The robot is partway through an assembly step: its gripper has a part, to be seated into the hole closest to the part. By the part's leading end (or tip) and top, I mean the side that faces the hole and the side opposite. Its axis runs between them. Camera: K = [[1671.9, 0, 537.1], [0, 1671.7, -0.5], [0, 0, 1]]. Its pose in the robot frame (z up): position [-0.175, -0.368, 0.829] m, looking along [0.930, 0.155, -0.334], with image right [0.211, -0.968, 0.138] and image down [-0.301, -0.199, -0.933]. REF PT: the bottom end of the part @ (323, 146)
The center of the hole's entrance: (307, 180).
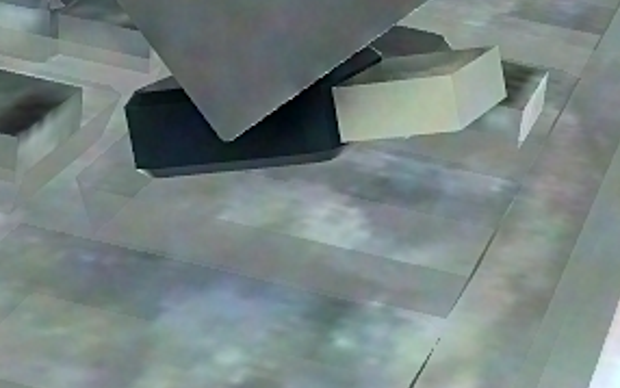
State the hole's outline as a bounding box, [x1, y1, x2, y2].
[68, 98, 525, 277]
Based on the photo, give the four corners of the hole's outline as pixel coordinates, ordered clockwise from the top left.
(68, 183), (167, 98), (525, 178), (471, 277)
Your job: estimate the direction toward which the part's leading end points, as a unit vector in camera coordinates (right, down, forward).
[0.16, 0.98, 0.12]
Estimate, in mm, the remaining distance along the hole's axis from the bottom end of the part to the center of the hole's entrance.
5.3 mm
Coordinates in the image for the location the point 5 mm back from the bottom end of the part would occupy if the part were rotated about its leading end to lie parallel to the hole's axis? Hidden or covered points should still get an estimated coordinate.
(329, 91)
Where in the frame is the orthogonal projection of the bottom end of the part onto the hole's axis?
(312, 125)
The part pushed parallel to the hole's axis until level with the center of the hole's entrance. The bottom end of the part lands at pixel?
(317, 203)
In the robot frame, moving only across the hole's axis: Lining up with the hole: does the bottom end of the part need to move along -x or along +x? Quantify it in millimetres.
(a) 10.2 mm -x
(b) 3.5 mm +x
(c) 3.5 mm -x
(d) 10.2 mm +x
b
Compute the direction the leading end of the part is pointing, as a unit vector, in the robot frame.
[-0.15, -0.33, -0.93]
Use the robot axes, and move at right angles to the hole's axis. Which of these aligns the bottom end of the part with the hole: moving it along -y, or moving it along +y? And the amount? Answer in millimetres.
+y, 2.2 mm
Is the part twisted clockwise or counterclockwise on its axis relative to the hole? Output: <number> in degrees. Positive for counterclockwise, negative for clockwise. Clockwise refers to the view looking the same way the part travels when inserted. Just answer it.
-4
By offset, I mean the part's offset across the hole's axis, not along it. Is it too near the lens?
Yes
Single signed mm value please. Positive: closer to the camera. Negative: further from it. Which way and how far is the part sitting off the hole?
4.0
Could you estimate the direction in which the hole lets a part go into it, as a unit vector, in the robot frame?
[0.00, 0.00, -1.00]
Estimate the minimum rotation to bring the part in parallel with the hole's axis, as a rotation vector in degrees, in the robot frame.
[19, -9, 0]
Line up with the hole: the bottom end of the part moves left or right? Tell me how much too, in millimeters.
Left, 1.0 mm
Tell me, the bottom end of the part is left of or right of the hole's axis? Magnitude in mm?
Right, 1.0 mm
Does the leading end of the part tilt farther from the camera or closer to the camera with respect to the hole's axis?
Closer
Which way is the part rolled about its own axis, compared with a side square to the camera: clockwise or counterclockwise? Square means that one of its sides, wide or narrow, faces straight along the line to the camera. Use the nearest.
Clockwise
